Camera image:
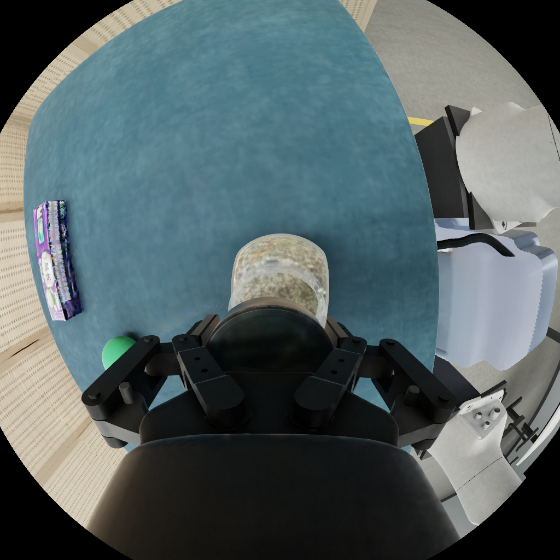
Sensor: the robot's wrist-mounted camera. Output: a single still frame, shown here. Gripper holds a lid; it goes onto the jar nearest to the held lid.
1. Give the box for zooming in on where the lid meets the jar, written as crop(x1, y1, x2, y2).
crop(160, 230, 380, 450)
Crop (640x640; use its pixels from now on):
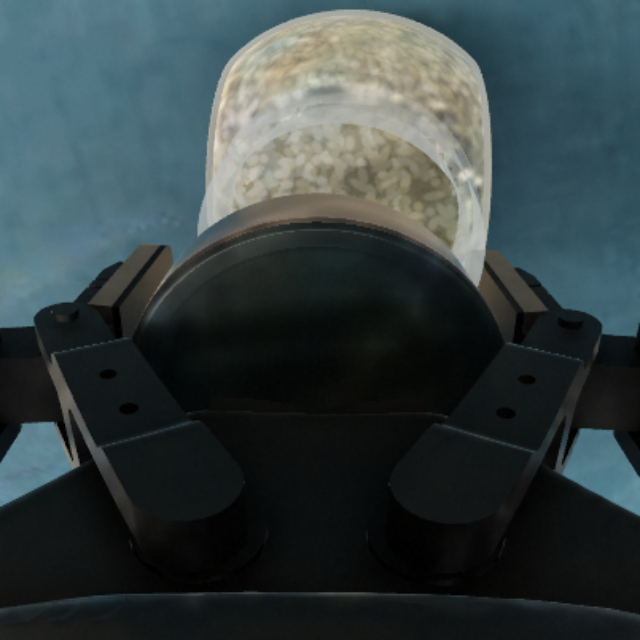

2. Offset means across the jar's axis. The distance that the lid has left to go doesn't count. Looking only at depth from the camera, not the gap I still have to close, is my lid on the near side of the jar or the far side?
It's on the far side.

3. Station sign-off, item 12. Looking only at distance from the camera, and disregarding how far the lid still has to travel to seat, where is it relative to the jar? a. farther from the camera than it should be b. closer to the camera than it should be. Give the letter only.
a

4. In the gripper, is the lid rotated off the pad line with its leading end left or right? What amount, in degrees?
1 degree left

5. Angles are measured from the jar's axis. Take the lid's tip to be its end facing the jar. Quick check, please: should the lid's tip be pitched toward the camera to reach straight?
Yes

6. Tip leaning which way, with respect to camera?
Away from the camera.

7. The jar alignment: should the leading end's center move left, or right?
Right

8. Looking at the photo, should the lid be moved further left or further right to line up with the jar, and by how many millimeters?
Further right, 1.2 mm

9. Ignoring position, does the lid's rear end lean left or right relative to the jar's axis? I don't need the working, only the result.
Right

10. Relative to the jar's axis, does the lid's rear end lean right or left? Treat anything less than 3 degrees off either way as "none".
Right
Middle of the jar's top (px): (339, 252)
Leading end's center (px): (317, 358)
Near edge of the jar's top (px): (361, 108)
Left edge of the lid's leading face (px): (149, 333)
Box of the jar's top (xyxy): [197, 108, 485, 374]
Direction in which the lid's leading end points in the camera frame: [-0.05, -0.12, 0.99]
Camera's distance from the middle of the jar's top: 13.2 cm
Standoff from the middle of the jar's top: 17.0 mm
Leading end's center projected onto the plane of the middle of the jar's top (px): (324, 316)
